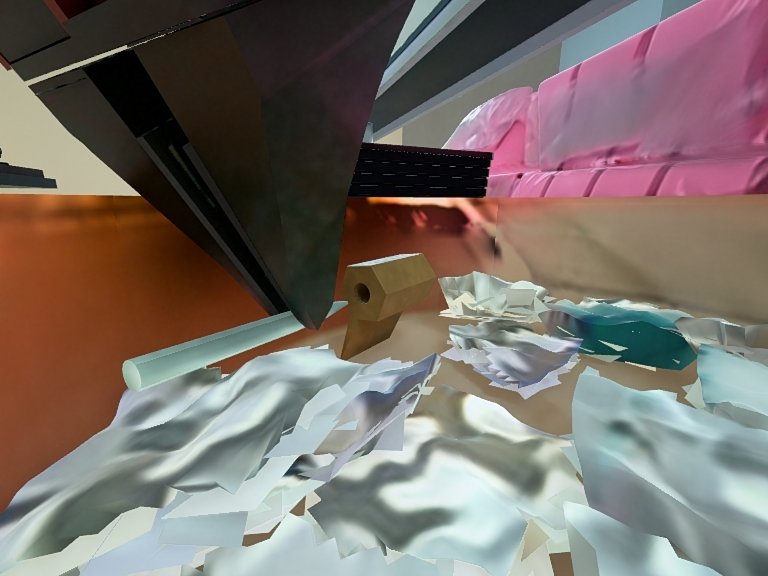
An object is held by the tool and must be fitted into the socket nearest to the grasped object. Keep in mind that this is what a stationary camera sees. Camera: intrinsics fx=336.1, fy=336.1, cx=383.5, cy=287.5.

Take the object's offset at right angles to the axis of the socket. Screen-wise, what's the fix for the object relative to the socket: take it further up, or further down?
Take it further up on the screen.
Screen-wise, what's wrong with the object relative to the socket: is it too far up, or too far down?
It's too far down on the screen.
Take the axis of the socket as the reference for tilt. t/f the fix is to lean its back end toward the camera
false
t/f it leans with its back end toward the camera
true
